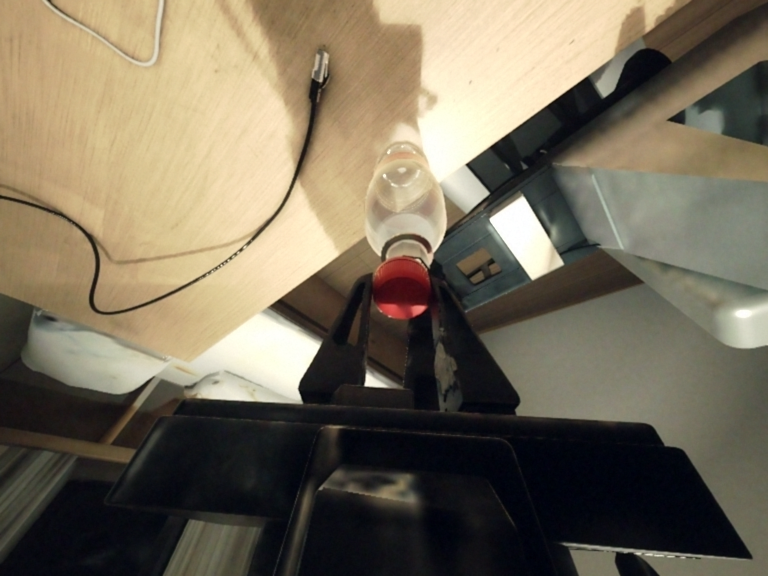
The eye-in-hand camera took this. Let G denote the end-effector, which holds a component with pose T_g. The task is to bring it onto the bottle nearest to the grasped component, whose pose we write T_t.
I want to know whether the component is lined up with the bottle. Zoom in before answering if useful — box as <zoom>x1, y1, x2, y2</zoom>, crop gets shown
<zoom>350, 230, 450, 330</zoom>
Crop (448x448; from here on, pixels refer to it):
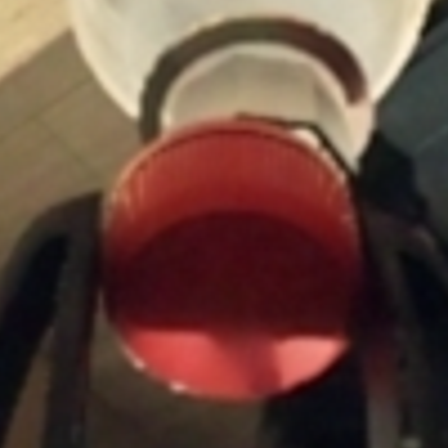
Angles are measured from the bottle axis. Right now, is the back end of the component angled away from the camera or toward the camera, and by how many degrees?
Toward the camera, 10 degrees
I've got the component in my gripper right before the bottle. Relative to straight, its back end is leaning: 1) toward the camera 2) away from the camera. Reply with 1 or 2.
1
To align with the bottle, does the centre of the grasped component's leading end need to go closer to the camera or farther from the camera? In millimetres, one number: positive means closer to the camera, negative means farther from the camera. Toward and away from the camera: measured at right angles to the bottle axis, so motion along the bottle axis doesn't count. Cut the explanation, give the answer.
0.4
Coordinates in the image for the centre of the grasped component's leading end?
[229, 228]
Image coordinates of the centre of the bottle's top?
[257, 191]
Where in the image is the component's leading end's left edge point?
[109, 233]
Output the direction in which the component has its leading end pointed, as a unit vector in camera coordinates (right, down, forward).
[0.05, -0.56, 0.83]
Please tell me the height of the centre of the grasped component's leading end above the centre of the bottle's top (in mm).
6.6
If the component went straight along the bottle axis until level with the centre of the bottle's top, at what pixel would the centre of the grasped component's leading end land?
[229, 194]
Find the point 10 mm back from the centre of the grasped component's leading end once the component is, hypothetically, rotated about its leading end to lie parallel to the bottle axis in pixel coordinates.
[231, 284]
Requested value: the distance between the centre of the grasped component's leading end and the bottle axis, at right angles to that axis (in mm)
3.8
